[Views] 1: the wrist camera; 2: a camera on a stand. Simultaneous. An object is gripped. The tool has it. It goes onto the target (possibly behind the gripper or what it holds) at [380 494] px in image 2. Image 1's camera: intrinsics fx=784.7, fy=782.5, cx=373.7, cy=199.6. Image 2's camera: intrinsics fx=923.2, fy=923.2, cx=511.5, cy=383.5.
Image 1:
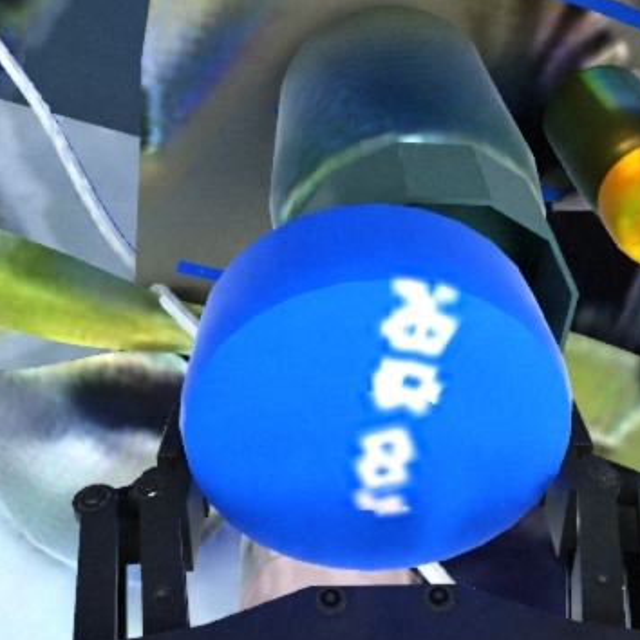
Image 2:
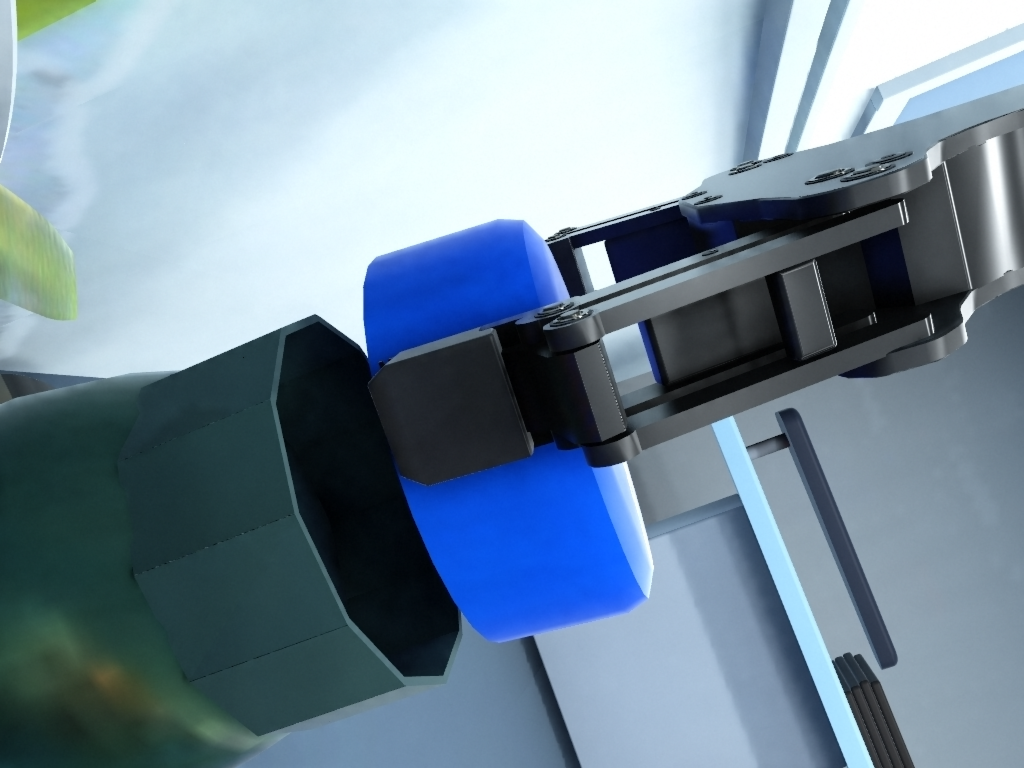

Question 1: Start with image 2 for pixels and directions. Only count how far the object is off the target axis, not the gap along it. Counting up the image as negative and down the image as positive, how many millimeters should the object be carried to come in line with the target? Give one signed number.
+4.0 mm
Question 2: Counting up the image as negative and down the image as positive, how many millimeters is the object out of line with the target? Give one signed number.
-4.0 mm
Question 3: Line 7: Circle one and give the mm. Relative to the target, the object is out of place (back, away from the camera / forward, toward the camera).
Back, away from the camera, 14.1 mm
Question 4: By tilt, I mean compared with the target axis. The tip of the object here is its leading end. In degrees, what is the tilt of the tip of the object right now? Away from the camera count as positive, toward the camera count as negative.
-3°
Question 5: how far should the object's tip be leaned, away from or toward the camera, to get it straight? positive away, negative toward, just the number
+3°
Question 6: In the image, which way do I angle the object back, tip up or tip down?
Tip down
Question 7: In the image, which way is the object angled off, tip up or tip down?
Tip up
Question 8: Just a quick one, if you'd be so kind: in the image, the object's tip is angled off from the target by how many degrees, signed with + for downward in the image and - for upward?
-4°
